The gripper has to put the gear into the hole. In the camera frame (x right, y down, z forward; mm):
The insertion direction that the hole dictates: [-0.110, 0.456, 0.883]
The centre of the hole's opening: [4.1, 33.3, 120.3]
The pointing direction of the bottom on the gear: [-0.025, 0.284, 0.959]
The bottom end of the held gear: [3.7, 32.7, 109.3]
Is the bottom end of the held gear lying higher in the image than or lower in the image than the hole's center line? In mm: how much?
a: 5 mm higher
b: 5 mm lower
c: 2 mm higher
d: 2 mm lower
b
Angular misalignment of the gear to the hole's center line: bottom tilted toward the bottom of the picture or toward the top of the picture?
up
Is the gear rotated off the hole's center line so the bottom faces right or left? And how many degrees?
right, 5°
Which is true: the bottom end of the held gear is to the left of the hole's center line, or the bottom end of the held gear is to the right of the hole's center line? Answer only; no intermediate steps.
left
